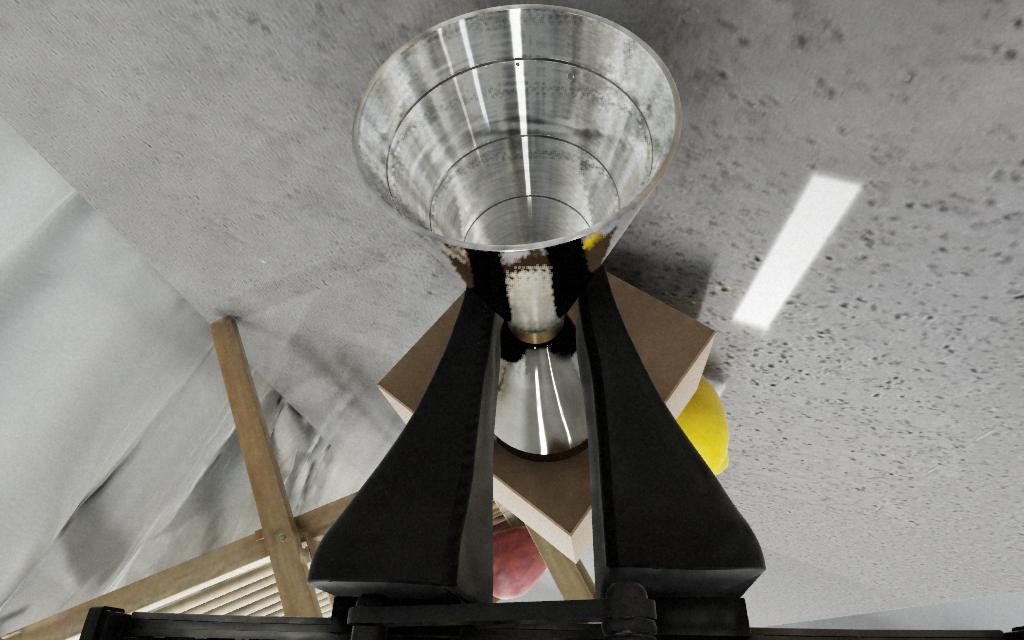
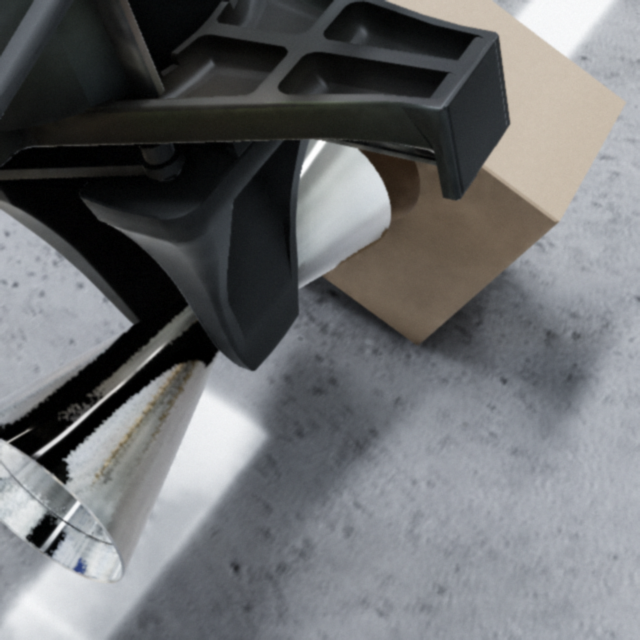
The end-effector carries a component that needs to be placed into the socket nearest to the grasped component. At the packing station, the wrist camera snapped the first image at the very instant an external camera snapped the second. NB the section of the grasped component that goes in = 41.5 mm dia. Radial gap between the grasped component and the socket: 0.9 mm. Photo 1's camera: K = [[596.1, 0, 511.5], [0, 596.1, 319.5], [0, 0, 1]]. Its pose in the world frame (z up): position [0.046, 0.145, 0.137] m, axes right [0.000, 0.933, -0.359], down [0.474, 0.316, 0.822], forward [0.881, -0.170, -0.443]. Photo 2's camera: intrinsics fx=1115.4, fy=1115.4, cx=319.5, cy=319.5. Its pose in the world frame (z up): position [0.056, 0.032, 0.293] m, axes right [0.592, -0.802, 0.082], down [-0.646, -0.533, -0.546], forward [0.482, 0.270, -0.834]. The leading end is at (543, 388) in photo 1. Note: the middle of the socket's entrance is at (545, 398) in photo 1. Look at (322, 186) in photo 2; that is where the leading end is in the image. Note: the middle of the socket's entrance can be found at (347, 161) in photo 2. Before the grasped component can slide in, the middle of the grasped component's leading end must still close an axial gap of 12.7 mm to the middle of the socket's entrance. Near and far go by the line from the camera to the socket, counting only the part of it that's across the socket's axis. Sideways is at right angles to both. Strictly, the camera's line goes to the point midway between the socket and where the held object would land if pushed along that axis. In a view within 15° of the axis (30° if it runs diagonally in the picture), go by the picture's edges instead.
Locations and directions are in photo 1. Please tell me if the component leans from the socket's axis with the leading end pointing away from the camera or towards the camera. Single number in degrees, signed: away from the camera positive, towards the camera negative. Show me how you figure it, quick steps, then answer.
If it were straight, the component would be seen about 25° from end-on
It's seen about 20° from end-on
Its back end leans 25 - 20 = 5° towards the camera, so its leading end points away from the camera
Answer: 5
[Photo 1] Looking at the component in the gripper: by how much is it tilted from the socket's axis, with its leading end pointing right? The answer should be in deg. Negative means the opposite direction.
-2
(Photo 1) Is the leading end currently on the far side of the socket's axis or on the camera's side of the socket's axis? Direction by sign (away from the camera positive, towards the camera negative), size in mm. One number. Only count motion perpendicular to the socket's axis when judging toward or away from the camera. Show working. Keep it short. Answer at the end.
Photo 1: leading end at (543, 388), socket at (545, 398)
Photo 2: leading end at (322, 186), socket at (347, 161)
Let g be the gap along the axis, d the offset away from photo 1's camera, and s the offset to the right in photo 1
s ≈ -0.1 mm
In photo 1 it looks 3.2 mm out along the axis: 0.4 g + 0.92 d = 3.2
In photo 2 it looks 9.0 mm out along the axis: 0.79 g + 0.42 d + 0.46 s = 9.0
Solving: g = 12.5 mm, d = -2.0 mm
Answer: -2.0
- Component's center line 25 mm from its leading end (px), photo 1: (540, 356)
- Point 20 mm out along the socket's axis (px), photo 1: (540, 371)
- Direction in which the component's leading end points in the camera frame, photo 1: [0.09, 0.45, 0.89]
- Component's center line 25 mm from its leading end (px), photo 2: (269, 245)
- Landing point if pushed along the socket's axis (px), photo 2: (345, 155)
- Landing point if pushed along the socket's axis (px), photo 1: (546, 404)
